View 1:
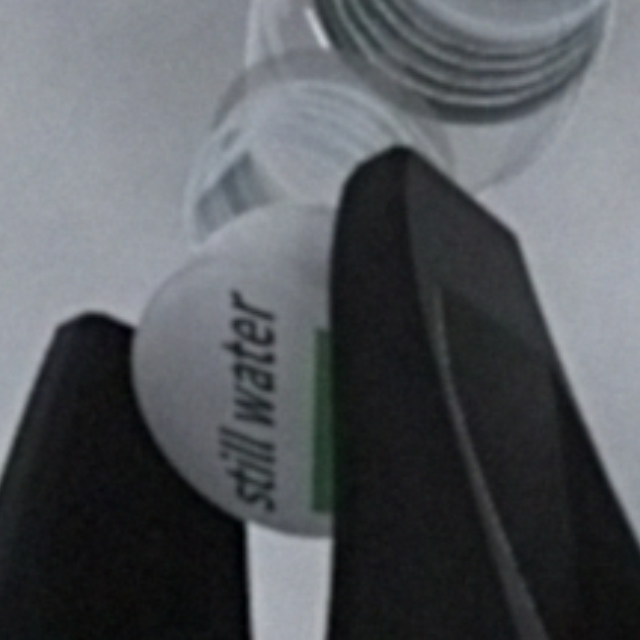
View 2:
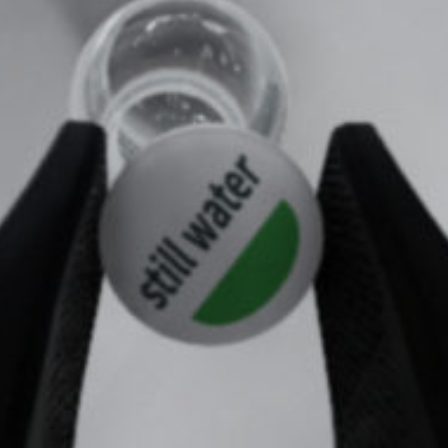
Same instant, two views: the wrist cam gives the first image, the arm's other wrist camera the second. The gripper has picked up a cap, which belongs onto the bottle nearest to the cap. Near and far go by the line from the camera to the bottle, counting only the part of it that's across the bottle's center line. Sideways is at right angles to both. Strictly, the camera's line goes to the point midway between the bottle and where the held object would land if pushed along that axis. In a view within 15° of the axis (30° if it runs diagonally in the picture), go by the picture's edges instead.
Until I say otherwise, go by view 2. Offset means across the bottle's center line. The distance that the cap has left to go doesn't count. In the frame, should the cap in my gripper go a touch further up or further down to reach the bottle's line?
up

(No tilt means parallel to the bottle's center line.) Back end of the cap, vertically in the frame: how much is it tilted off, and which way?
7.5°, up

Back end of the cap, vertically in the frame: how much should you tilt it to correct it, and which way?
7.5°, down

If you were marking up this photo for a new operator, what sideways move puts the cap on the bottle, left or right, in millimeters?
Left, 6.3 mm

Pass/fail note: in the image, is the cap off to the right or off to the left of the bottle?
Off to the right
